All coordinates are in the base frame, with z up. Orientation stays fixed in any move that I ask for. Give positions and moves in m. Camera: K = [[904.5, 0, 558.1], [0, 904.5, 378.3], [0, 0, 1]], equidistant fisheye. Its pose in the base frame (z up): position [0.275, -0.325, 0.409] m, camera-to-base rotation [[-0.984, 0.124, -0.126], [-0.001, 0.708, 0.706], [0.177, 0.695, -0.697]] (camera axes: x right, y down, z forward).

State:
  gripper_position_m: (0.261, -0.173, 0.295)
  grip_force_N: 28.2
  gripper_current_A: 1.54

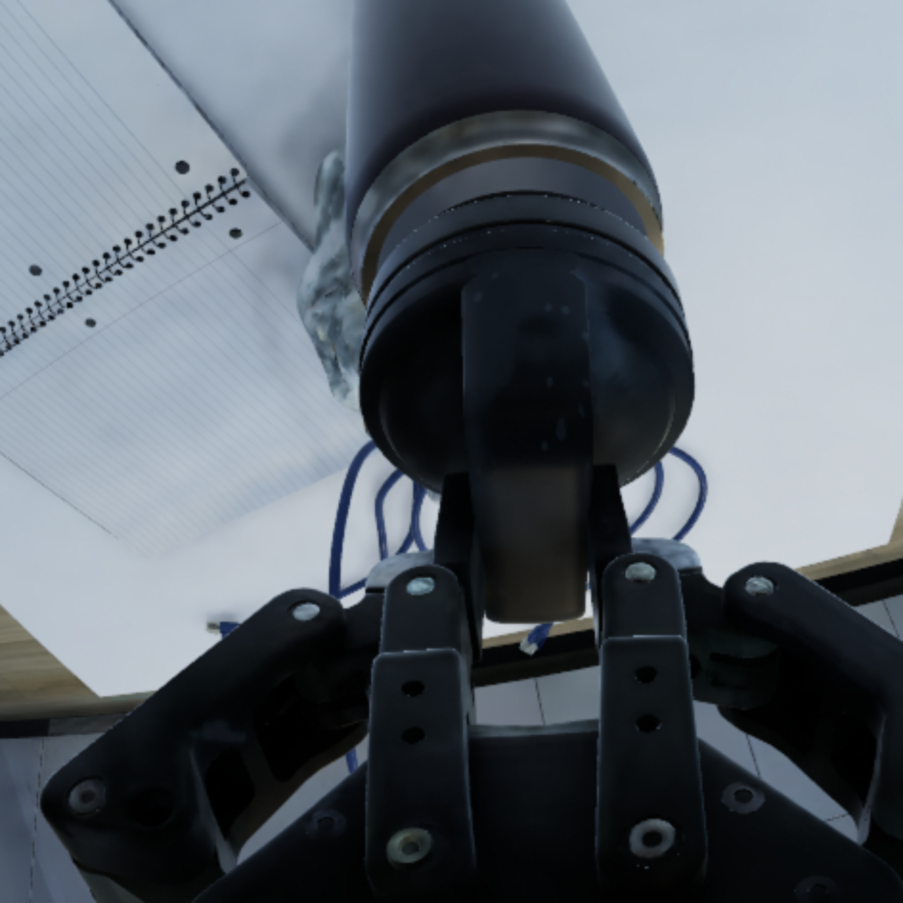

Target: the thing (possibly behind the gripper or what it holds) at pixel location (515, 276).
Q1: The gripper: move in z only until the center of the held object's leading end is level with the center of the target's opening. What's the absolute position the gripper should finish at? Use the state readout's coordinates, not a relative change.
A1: (0.261, -0.173, 0.289)
